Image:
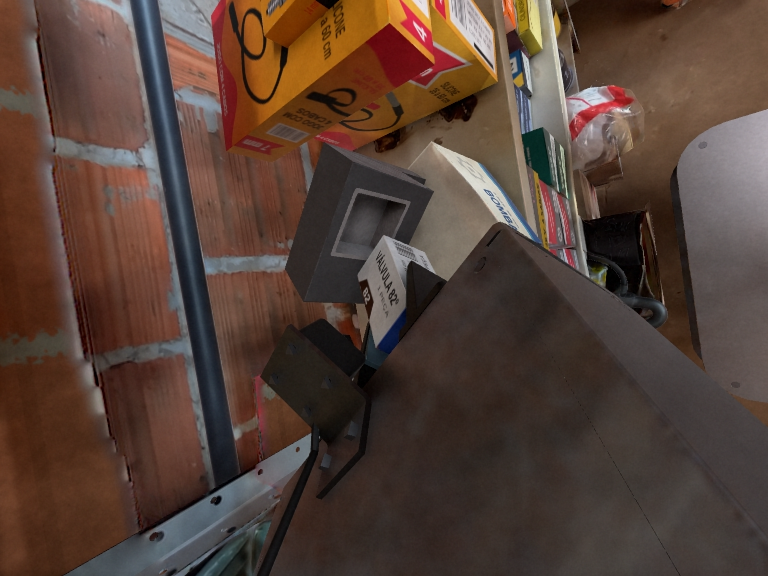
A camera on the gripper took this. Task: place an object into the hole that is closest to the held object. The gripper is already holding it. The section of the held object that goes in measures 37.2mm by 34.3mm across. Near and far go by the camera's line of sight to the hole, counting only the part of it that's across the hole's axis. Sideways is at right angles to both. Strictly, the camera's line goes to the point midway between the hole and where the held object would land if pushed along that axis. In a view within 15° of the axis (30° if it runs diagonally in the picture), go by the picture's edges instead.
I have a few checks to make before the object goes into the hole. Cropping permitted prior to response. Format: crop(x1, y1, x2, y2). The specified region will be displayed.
crop(270, 150, 470, 350)
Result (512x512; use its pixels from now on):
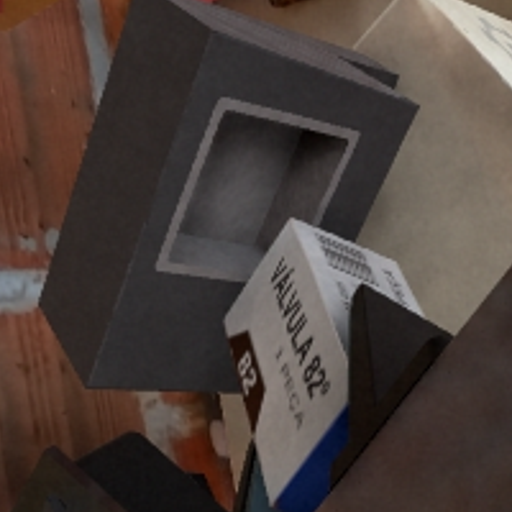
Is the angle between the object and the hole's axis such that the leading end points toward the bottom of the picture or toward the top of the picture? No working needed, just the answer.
Up
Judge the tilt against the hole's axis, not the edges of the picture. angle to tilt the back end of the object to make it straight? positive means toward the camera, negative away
-15°
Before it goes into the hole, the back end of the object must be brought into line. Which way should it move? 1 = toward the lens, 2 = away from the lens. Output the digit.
2
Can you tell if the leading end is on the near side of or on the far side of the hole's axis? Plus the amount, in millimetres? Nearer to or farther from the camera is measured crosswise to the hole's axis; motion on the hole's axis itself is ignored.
27.8 mm to the far side
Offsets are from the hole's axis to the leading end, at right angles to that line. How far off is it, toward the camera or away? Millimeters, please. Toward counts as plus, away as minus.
-27.8 mm
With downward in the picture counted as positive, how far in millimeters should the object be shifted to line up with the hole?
-8.3 mm
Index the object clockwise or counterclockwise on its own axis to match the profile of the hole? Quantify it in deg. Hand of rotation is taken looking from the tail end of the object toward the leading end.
6 degrees counterclockwise
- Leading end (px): (309, 291)
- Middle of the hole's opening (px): (259, 199)
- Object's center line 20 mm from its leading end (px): (324, 333)
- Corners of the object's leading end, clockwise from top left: (292, 210), (397, 262), (324, 361), (221, 320)
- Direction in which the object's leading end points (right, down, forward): [-0.18, -0.59, 0.79]
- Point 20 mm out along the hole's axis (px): (299, 236)
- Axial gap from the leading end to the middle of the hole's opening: 7.9 mm
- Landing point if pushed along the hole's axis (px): (294, 276)
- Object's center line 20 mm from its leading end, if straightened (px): (349, 330)
